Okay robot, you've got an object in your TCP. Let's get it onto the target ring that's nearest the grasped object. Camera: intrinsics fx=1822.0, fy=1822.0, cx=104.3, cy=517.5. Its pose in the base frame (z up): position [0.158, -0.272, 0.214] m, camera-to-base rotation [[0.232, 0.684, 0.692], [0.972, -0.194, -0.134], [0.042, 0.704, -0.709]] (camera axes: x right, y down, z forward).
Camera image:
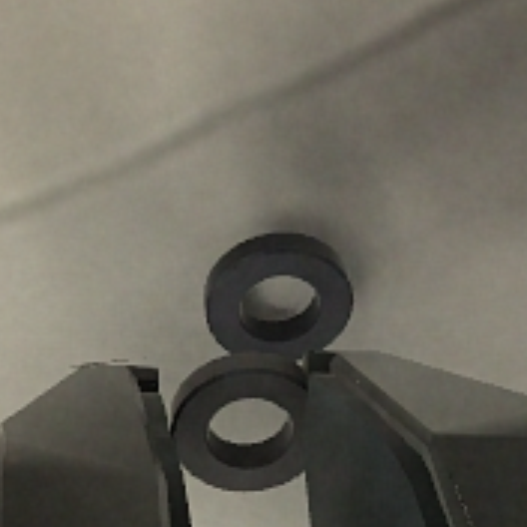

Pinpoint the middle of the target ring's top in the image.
(279, 309)

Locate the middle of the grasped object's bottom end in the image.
(247, 412)

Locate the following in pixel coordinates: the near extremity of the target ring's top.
(270, 250)

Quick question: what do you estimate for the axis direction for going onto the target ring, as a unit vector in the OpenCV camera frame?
[-0.04, -0.70, 0.71]

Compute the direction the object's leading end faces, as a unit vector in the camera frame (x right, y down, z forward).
[-0.02, -0.66, 0.75]

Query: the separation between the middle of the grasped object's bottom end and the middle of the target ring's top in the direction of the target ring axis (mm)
9.0 mm

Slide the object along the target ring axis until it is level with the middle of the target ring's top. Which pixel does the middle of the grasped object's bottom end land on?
(233, 318)

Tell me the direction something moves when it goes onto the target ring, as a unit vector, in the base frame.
[0.00, 0.00, -1.00]

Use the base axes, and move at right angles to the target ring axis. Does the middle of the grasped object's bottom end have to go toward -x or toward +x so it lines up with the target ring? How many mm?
+x, 0.1 mm

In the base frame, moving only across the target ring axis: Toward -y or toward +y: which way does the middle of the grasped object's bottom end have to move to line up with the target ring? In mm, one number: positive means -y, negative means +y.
-3.0

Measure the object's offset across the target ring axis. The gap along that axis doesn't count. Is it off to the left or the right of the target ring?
left

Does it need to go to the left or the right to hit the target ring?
right

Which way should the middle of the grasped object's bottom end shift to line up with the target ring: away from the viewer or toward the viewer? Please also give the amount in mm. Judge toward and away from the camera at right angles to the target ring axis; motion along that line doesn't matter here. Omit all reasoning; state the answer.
toward, 0.1 mm

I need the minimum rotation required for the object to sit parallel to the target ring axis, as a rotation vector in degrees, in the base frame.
[-1, 4, 0]

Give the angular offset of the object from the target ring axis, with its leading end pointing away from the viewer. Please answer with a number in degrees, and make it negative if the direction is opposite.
4

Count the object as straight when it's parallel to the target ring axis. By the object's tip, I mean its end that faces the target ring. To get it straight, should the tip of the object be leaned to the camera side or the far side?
Lean it 4° to the camera side.
